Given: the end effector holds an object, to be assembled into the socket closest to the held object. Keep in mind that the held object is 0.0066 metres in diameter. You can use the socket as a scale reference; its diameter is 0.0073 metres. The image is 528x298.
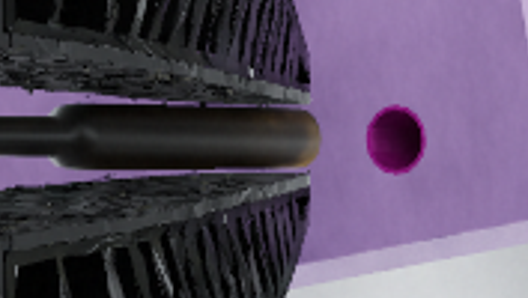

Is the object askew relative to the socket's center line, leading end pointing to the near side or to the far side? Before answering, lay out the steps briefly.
If it were straight, the object would be seen about 37° from end-on
It's seen about 50° from end-on
Its back end leans 50 - 37 = 13° to the far side, so its leading end points to the near side
Final answer: Near side
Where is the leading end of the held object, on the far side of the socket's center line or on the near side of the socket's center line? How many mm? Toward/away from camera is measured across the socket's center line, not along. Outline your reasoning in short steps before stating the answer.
Leading end at [301, 138], socket at [395, 139]
Gap along the axis ≈ 20.6 mm
Pushed straight in, it lands at [409, 139]
Its miss has a component of 13.9 px to the near side
Scale that way ≈ 7.09 px/mm
Offset = 13.9 / 7.09 = 2.0 mm
Final answer: Near side, 2.0 mm
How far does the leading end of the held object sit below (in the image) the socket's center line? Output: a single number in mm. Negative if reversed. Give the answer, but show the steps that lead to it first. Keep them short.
Leading end at [301, 138], socket at [395, 139]
Gap along the axis ≈ 20.6 mm
Pushed straight in, it lands at [409, 139]
Its miss has a component of 0.5 px toward the top of the picture
Scale that way ≈ 8.23 px/mm
Offset = 0.5 / 8.23 = 0.1 mm
Final answer: -0.1
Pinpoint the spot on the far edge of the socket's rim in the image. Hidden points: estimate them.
[369, 139]
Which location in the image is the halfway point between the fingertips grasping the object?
[268, 138]
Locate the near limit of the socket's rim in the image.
[422, 140]
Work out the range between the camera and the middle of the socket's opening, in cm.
23.4 cm
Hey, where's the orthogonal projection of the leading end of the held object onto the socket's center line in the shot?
[287, 138]
